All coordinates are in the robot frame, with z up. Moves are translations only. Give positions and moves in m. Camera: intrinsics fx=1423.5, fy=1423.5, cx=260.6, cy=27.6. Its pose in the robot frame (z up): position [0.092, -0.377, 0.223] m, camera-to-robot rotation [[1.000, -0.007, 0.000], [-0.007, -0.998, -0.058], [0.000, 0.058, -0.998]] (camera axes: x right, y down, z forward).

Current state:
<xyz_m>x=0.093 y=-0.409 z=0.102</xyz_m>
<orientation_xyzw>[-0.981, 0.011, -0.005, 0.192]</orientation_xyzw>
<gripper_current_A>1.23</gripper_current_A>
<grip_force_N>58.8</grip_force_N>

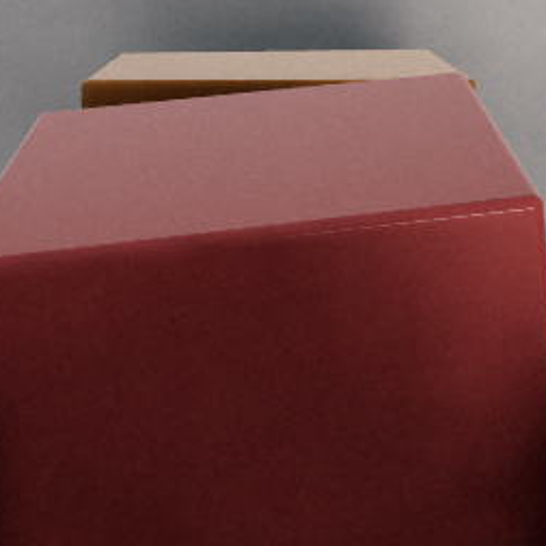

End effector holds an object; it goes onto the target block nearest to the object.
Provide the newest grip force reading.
58.8 N
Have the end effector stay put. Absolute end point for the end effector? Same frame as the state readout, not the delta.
x=0.093 y=-0.409 z=0.102
